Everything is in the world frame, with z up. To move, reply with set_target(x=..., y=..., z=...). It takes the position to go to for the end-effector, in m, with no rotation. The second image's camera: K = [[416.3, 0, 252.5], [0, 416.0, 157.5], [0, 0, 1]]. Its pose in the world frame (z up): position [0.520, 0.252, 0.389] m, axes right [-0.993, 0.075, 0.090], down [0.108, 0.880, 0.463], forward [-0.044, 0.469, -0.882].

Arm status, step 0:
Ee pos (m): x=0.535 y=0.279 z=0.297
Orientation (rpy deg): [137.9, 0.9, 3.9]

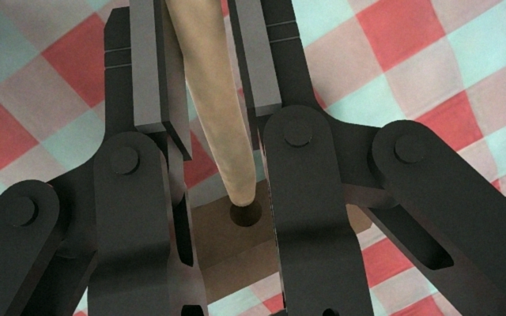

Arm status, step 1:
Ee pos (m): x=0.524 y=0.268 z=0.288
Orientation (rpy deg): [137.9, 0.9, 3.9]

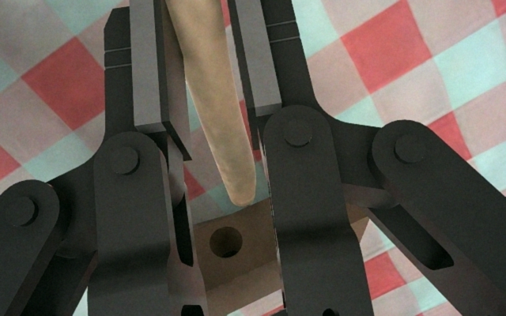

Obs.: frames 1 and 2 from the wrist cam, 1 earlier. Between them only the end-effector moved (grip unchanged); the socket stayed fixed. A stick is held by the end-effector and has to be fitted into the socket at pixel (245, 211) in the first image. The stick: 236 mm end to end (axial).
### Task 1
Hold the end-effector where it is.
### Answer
set_target(x=0.524, y=0.268, z=0.288)

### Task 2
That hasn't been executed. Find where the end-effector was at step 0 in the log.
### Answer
x=0.535 y=0.279 z=0.297

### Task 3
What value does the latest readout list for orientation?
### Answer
[137.9, 0.9, 3.9]
